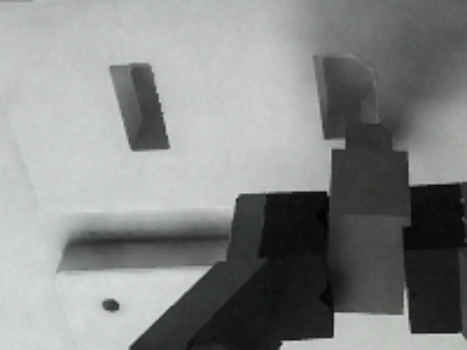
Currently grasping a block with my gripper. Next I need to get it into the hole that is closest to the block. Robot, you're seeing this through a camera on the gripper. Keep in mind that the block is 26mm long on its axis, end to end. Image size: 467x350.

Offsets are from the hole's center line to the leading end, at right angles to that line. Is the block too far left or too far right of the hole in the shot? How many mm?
Right, 4.2 mm
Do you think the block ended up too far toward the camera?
No
